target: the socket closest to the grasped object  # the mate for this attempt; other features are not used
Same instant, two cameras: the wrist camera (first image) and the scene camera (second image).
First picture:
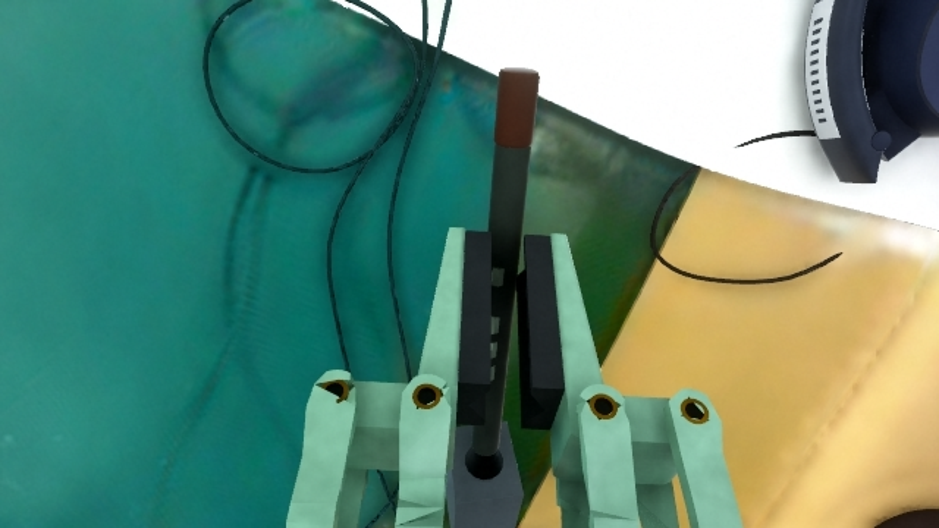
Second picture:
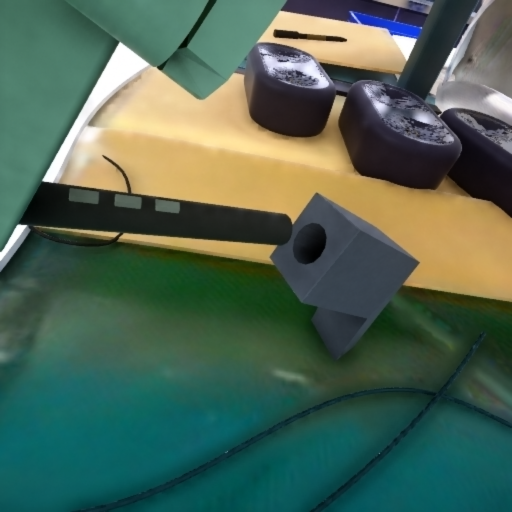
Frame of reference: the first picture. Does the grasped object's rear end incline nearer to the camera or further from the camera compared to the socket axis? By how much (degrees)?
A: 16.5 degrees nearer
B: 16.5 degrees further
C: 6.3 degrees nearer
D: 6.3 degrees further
B
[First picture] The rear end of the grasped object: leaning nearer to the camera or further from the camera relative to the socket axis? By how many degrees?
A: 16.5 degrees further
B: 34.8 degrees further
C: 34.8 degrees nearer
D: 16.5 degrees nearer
A
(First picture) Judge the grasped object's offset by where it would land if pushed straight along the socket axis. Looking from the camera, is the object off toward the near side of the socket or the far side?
Near side
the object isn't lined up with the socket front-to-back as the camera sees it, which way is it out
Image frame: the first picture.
forward, toward the camera
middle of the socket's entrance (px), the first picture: (484, 460)
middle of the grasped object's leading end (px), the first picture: (485, 447)
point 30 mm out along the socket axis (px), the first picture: (489, 421)
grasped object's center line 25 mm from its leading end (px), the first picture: (489, 395)
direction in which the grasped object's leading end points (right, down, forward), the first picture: [-0.05, 0.89, 0.45]
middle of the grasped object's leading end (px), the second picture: (285, 229)
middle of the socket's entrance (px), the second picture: (308, 243)
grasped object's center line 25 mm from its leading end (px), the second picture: (213, 222)
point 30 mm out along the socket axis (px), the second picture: (244, 216)
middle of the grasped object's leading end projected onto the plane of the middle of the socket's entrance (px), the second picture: (312, 241)
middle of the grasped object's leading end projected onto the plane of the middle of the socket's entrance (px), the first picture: (482, 464)
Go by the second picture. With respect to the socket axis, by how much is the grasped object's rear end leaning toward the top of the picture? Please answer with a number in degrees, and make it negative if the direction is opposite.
-14.4
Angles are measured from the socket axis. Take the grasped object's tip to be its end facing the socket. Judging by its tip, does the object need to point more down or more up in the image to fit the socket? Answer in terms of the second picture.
down
